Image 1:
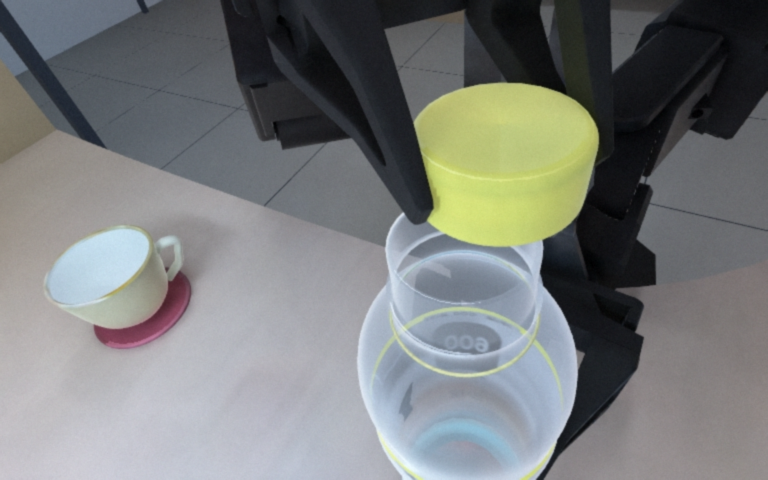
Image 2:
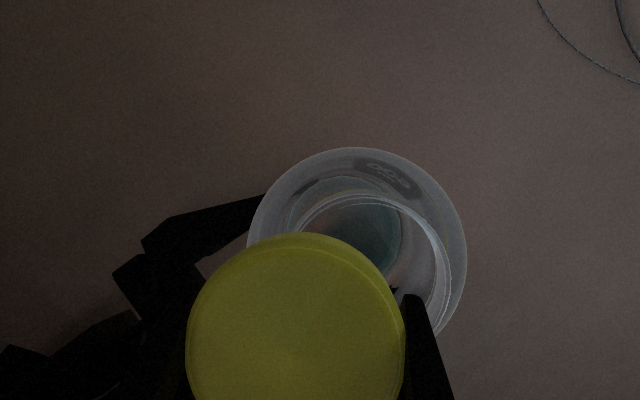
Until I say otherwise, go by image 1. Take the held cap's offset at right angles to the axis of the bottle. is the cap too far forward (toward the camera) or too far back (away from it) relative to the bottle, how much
too far back, 15.7 mm
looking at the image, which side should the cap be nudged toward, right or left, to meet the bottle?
left
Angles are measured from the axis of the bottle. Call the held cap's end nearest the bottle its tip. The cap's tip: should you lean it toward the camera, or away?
away
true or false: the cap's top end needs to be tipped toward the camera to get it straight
true
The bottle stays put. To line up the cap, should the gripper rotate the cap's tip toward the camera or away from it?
Rotate the tip 2° away from the camera.
